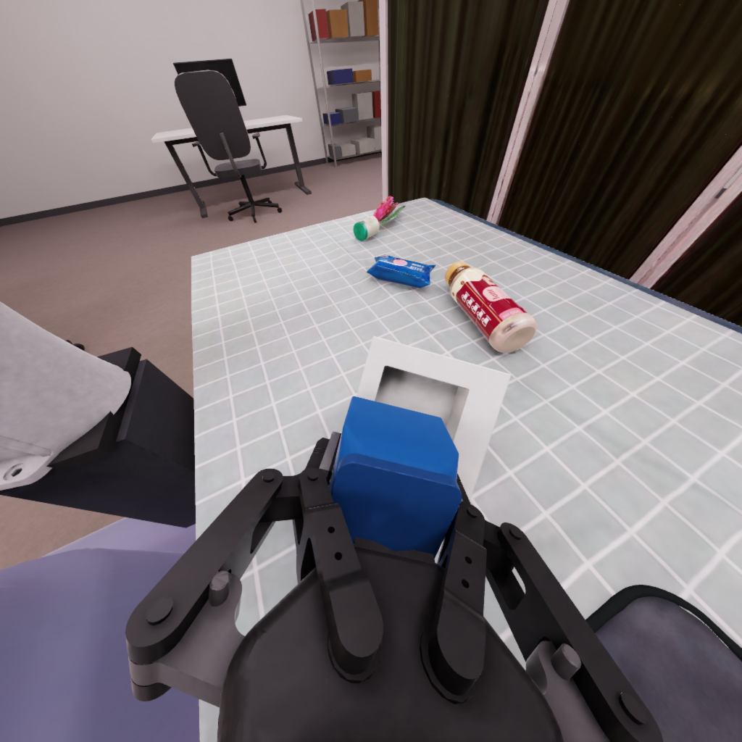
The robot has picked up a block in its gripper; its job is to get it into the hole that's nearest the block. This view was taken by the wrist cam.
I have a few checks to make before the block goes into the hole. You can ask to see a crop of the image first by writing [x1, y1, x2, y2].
[220, 290, 500, 570]
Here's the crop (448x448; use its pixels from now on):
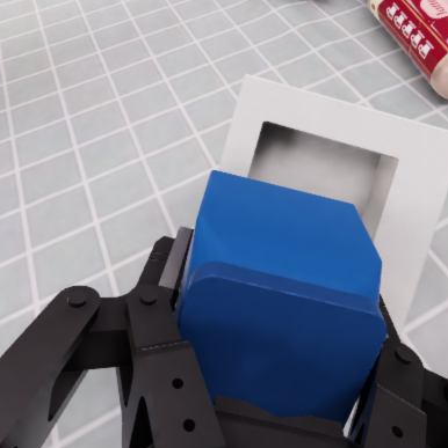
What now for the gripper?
Swing the block's tail end 4.2 degrees right and 13.0 degrees closer to the camera, pivoting on its leading end. Shift the block 0.0255 m right and 0.0097 m closer to the camera. Then slide it straight in.
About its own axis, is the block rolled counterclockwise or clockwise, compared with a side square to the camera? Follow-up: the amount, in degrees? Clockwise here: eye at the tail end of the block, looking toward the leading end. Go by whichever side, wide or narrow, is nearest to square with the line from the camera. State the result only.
clockwise, 16.2 degrees
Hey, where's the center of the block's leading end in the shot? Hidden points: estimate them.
(264, 248)
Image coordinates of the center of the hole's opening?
(311, 205)
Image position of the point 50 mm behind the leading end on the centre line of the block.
(266, 342)
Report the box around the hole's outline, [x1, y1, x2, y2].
[225, 120, 399, 289]
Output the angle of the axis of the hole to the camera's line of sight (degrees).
16.9 degrees
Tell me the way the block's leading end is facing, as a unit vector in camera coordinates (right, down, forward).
[0.04, -0.30, 0.95]
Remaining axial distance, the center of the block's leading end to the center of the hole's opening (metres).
0.0113 m
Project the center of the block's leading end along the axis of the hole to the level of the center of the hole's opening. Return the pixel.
(264, 239)
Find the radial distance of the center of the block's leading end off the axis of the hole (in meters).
0.0273 m
